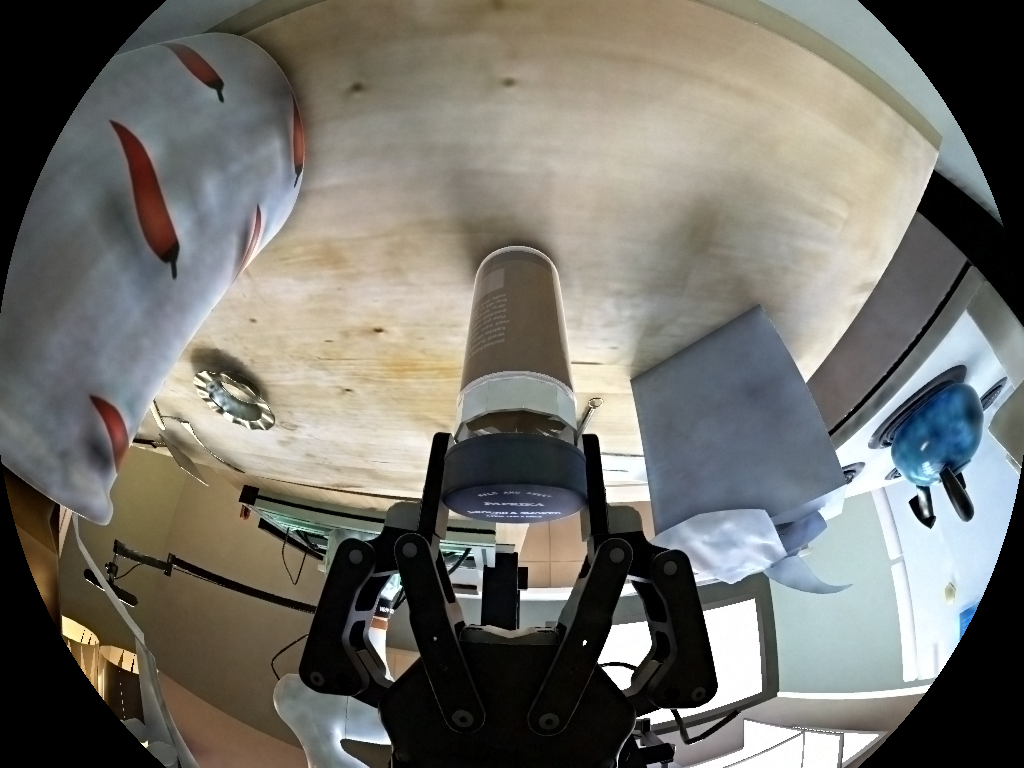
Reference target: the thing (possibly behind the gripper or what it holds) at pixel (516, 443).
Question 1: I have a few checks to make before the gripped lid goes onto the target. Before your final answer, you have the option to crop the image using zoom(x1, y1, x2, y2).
zoom(390, 330, 620, 560)
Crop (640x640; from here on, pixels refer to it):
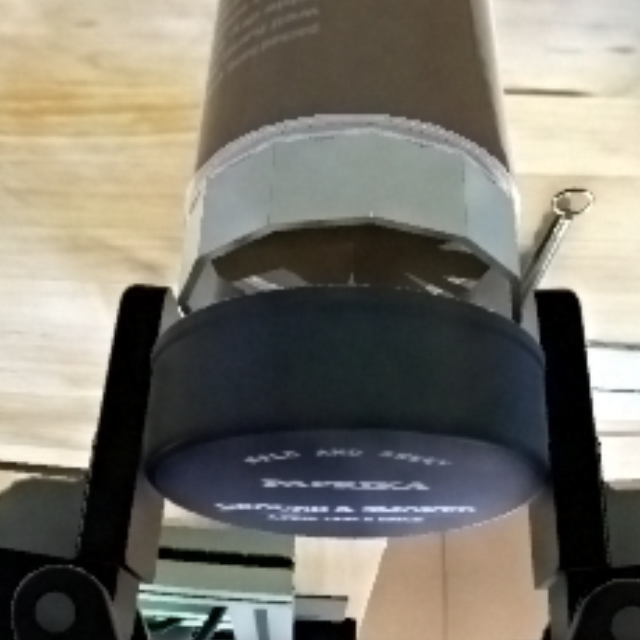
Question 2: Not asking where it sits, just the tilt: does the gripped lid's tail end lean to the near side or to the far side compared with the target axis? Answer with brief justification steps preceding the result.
If it were straight, the gripped lid would be seen about 65° from end-on
It's seen about 67° from end-on
Its tail end leans 67 - 65 = 2° to the far side, so its leading end points to the near side
Final answer: Far side
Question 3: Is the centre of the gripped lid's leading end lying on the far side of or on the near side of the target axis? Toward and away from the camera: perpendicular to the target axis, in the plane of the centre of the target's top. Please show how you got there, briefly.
Leading end at (348, 376), target at (351, 315)
Gap along the axis ≈ 6.8 mm
Pushed straight on, it lands at (349, 331)
Its miss has a component of 16.5 px to the far side
Scale that way ≈ 3.55 px/mm
Offset = 16.5 / 3.55 = 4.6 mm
Final answer: Far side
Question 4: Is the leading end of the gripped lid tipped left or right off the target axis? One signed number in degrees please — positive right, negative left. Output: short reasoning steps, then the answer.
Leading end at (348, 376)
10 mm back along its center line: (346, 448)
If it were straight, that would be at (346, 447)
The difference has a component of 0.3 px right
At about 7.89 px/mm, that's 0.3 / 7.89 = 0.0 mm
Its tail end leans asin(0.0 / 10) = 0° that way
Final answer: 0
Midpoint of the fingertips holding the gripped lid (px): (349, 296)
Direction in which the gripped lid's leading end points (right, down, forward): [0.02, -0.81, 0.59]
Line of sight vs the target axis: 61°
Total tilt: 2°
